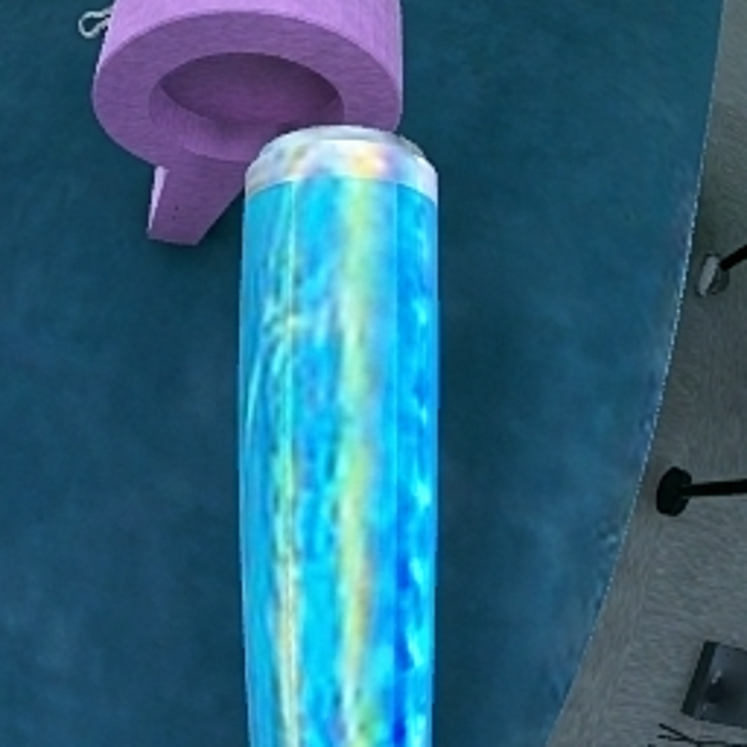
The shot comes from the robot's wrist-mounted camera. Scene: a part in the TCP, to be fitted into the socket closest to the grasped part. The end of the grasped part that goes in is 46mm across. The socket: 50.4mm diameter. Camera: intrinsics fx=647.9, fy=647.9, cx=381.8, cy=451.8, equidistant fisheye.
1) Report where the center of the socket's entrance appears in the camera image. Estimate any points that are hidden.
(245, 113)
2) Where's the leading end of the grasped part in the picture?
(341, 160)
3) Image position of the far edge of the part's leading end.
(334, 190)
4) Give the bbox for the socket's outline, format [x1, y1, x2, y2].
[147, 52, 344, 161]
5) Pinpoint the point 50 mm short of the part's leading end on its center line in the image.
(338, 360)
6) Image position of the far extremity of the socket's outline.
(248, 161)
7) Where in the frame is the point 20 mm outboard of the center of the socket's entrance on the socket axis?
(239, 179)
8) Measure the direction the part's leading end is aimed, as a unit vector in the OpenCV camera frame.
[0.00, -1.00, -0.03]
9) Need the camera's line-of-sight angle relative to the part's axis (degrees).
66°
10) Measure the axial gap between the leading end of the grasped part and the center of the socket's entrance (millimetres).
14.7 mm
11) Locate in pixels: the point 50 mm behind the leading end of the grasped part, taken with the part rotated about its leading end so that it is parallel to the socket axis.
(337, 356)
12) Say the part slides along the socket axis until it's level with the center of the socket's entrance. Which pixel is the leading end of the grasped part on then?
(343, 112)
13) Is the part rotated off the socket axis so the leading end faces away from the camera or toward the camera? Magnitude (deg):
Toward, 7°
